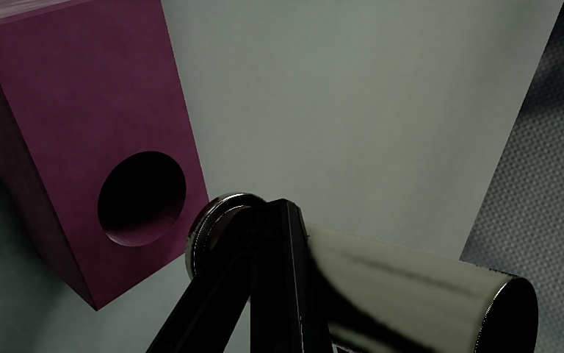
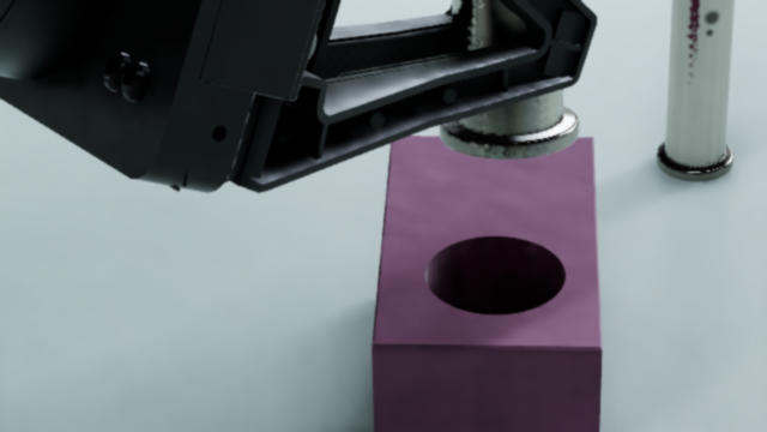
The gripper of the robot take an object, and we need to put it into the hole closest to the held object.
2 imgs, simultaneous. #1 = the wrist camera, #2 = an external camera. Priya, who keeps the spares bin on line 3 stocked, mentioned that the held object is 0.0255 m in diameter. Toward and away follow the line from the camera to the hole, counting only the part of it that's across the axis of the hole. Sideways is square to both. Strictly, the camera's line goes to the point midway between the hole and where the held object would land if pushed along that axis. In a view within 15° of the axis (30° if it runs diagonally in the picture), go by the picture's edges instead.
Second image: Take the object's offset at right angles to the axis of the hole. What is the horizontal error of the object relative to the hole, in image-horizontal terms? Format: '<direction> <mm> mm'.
right 2.4 mm
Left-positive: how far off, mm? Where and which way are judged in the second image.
-2.4 mm
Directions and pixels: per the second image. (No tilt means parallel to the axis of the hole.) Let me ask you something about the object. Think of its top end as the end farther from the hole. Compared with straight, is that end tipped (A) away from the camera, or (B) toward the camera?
A
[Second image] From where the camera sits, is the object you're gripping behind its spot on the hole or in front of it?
In front
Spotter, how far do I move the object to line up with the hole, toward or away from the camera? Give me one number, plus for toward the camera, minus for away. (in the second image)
-2.5 mm
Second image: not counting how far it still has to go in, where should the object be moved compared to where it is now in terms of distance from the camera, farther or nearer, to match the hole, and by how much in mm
farther, 2.5 mm
